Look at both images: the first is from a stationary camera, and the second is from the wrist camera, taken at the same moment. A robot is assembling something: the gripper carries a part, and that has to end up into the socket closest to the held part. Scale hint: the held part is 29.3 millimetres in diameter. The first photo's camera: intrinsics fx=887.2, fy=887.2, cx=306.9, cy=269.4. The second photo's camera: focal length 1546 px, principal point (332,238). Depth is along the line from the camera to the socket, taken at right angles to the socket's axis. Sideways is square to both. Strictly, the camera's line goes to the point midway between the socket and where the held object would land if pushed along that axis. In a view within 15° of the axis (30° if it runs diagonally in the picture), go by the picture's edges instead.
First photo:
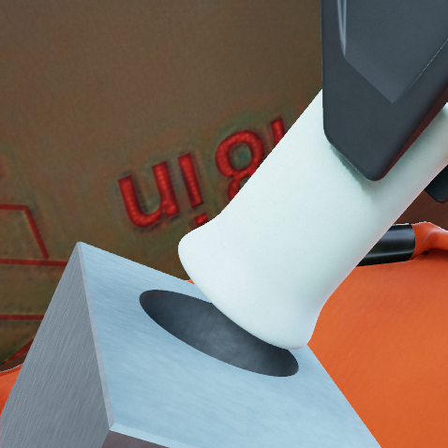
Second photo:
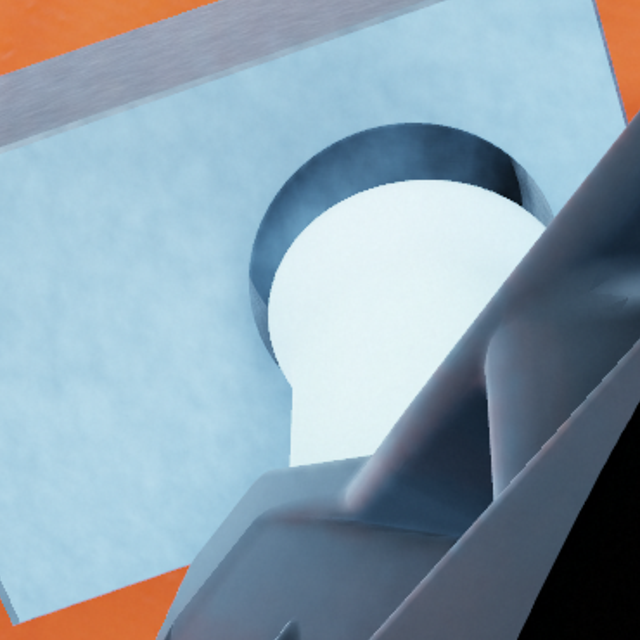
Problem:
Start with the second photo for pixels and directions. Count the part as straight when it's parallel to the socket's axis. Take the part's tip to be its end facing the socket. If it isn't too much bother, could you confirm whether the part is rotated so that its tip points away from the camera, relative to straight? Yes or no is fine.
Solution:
No
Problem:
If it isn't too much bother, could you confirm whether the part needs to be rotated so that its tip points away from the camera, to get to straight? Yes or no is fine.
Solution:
Yes
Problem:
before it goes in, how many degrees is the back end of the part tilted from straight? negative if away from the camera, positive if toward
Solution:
-10°
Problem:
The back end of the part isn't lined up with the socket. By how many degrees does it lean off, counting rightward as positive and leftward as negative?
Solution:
-11°
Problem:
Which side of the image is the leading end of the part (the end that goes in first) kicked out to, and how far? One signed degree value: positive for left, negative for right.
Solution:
-11°
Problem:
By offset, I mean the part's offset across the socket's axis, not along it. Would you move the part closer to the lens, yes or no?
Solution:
Yes
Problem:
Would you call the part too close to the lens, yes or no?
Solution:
No
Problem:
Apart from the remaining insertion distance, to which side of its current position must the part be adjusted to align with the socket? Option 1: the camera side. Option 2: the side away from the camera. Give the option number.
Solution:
1
